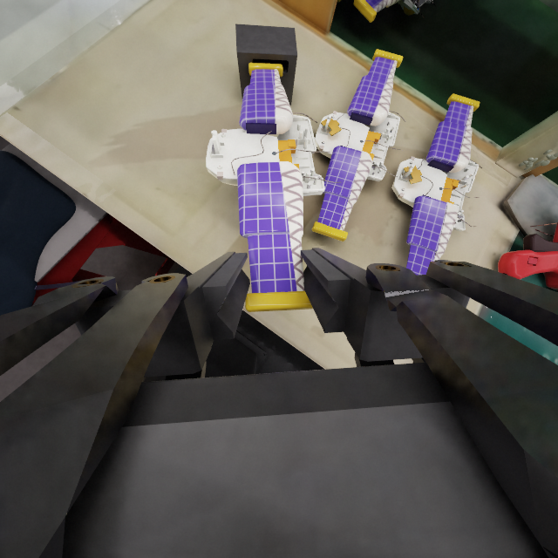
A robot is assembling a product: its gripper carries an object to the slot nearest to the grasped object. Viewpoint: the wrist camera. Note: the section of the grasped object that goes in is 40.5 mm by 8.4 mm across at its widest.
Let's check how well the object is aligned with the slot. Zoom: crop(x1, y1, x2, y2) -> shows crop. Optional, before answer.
crop(170, 50, 320, 200)
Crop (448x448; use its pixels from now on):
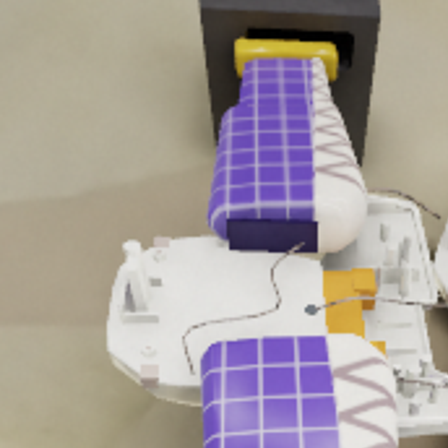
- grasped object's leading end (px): x=286, y=54
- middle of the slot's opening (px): x=300, y=49
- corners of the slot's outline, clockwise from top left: x=244, y=27, x=355, y=32, x=351, y=71, x=247, y=66
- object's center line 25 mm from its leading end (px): x=288, y=85
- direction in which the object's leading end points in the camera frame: [-0.06, -0.93, 0.37]
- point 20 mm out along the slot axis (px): x=303, y=90
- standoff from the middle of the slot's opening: 1.8 mm
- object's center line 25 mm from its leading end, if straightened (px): x=289, y=105
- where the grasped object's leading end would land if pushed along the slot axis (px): x=285, y=51

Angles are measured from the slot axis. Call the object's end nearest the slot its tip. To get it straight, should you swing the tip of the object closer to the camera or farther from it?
closer

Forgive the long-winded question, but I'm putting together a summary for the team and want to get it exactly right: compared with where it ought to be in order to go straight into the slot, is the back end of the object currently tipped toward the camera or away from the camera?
Toward

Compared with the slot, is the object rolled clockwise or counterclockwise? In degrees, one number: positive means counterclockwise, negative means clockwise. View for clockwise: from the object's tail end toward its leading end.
1

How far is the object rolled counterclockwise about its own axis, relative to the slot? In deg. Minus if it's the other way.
1
